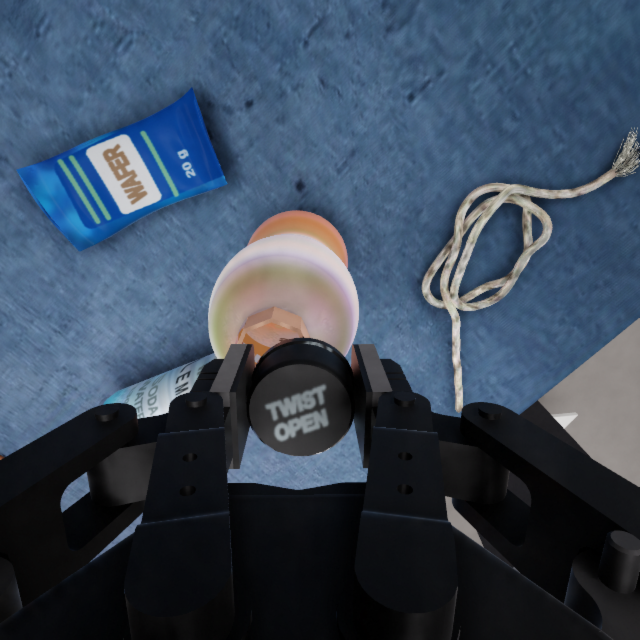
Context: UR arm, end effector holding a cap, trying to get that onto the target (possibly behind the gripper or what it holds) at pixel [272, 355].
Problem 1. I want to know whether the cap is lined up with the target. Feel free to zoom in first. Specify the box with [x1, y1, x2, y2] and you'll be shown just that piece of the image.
[160, 300, 430, 570]
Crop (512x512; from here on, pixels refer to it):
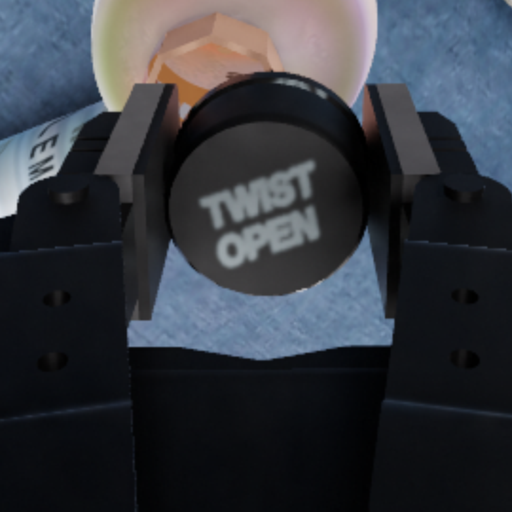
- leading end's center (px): (271,163)
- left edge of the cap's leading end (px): (173,152)
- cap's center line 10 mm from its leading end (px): (270,190)
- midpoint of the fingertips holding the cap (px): (271,151)
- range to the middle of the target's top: 16.9 cm
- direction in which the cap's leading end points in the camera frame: [-0.02, -0.30, 0.95]
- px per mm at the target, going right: 5.5
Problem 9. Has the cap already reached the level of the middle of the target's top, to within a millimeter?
no
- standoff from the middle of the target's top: 16.2 mm
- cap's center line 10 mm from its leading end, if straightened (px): (270,191)
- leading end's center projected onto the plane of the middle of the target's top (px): (272,123)
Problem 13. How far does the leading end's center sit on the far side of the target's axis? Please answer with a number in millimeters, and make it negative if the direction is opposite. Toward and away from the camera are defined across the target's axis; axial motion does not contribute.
+2.3
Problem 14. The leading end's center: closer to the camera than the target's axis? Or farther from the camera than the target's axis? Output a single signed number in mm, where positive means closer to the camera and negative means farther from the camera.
-2.3
